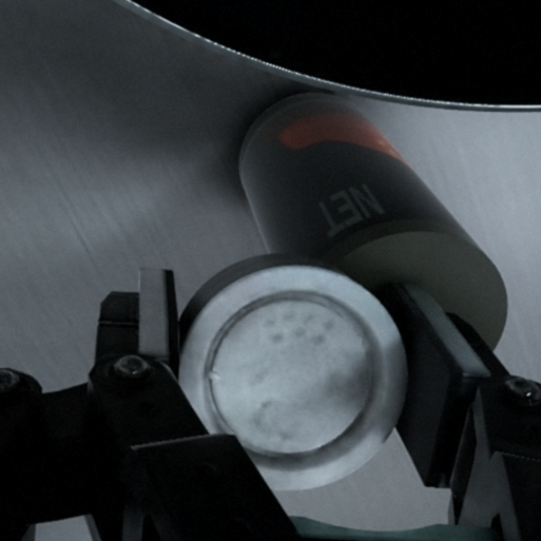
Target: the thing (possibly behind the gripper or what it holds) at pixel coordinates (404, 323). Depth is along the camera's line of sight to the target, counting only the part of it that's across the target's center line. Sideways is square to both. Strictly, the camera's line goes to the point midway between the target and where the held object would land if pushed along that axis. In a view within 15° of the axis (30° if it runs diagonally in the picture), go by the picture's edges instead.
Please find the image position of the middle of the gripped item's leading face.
[278, 359]

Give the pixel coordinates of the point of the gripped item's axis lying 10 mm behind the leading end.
[289, 376]

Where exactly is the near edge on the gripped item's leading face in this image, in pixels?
[231, 264]

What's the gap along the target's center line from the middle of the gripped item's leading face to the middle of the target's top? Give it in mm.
8.0 mm

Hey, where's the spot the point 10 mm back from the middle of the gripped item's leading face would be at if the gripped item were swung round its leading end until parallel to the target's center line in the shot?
[287, 391]

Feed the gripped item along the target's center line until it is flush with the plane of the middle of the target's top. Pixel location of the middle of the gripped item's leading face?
[271, 335]

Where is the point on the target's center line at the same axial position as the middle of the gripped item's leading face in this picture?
[417, 346]

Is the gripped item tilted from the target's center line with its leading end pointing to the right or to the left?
Left

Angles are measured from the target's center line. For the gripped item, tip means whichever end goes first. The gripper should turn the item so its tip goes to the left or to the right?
So the tip goes to the right.

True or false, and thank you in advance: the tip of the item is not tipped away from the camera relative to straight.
False

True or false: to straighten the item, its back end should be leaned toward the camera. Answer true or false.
false
